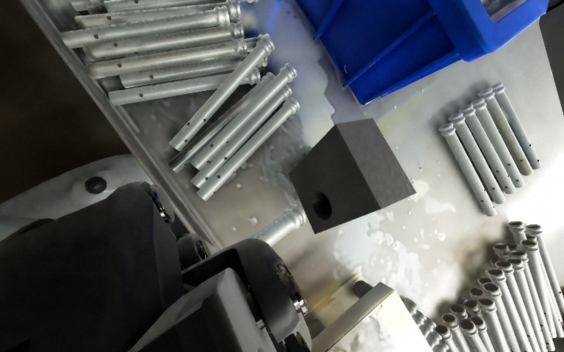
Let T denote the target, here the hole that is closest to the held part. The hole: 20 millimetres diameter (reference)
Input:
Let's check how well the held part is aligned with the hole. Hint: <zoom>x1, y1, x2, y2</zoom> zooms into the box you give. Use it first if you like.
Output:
<zoom>220, 130, 350, 260</zoom>
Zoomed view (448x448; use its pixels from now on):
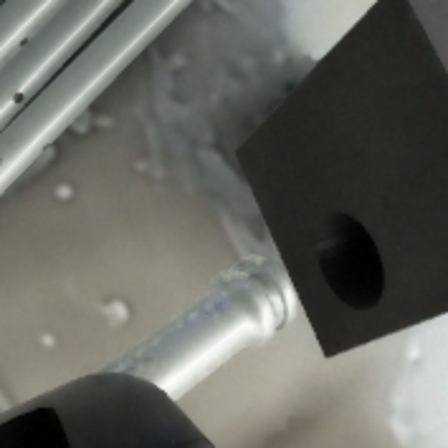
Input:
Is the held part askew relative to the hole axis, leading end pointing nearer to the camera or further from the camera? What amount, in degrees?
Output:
Further, 6°
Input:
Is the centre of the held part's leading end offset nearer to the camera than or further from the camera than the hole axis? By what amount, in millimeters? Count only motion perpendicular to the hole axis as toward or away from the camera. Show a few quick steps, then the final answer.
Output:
Leading end at (268, 288), hole at (348, 261)
Gap along the axis ≈ 18.8 mm
Pushed straight in, it lands at (347, 259)
Its miss has a component of 0.0 px further from the camera
Scale that way ≈ 2.99 px/mm
Offset = 0.0 / 2.99 = 0.0 mm
=> 0.0 mm
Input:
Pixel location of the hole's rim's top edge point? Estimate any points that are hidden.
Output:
(329, 213)
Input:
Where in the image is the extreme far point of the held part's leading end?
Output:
(248, 297)
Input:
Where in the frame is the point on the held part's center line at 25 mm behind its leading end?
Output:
(169, 361)
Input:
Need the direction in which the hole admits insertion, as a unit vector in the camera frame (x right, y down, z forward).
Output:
[0.85, -0.23, 0.48]
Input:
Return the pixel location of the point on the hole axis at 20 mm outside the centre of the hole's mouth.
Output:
(264, 292)
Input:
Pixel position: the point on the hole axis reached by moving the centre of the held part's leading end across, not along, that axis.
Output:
(269, 290)
